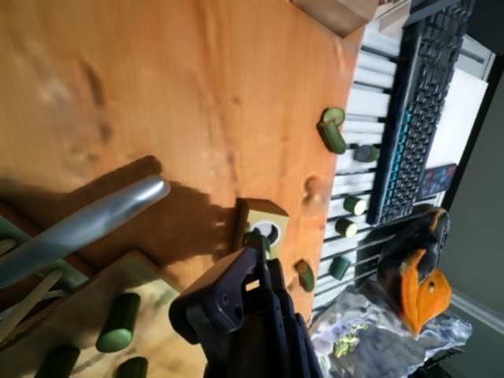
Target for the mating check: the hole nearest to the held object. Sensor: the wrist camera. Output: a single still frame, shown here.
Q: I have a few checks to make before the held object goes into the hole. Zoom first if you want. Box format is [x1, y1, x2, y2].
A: [210, 190, 310, 290]
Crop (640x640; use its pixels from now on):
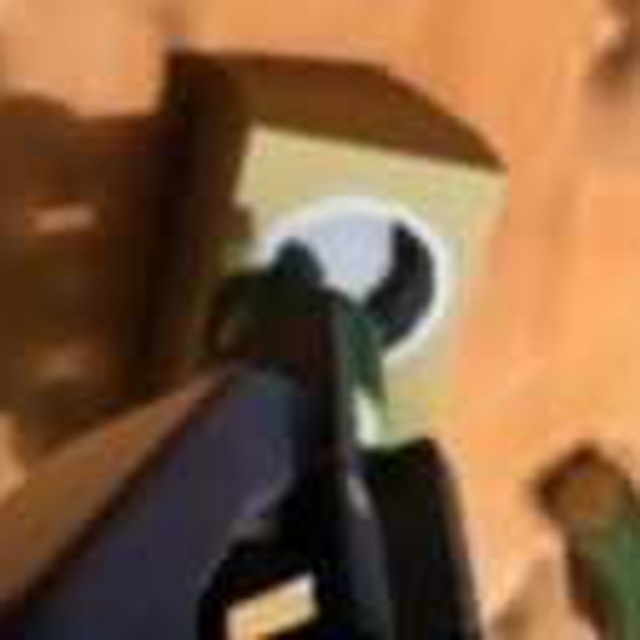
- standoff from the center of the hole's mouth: 4 mm

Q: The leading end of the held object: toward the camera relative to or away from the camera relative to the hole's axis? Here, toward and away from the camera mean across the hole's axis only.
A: away

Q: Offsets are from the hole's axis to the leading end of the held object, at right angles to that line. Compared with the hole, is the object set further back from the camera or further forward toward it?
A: Further back
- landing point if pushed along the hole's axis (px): (298,338)
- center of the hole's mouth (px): (350,287)
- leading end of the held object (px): (301,349)

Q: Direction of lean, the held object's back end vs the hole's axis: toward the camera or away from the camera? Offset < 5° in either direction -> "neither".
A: neither
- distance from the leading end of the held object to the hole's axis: 14 mm
